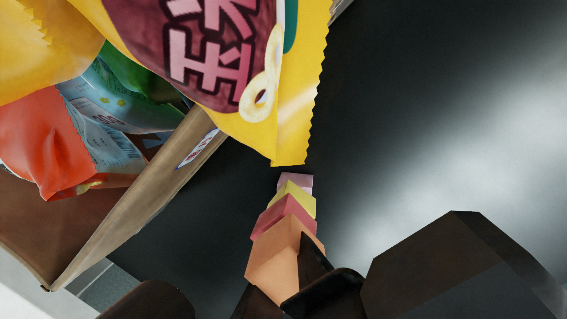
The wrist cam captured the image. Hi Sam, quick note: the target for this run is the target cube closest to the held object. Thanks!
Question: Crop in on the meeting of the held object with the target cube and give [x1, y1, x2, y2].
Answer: [230, 169, 380, 319]
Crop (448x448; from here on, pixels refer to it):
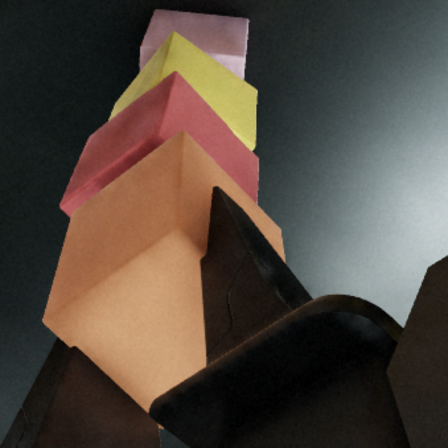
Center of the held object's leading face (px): [176, 219]
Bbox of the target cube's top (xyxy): [55, 131, 258, 303]
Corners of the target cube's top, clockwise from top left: [55, 206], [157, 131], [258, 235], [153, 303]
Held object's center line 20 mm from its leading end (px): [172, 279]
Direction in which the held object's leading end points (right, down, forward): [0.06, -0.32, 0.95]
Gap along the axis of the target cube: 9 mm
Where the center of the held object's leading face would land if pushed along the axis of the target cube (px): [180, 197]
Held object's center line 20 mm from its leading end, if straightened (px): [164, 279]

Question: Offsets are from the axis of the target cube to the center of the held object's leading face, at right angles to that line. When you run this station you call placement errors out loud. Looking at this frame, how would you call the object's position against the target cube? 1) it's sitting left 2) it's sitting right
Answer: 2

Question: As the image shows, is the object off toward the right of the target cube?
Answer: Yes

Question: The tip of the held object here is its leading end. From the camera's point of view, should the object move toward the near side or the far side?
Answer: Toward the far side.

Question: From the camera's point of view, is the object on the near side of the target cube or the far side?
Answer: The near side.

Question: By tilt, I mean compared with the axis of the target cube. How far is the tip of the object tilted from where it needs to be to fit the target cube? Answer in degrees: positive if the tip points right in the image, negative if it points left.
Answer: -4°

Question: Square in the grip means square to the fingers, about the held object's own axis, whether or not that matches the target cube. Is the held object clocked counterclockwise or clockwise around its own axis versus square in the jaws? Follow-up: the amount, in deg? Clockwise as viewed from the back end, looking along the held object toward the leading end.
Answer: 0°
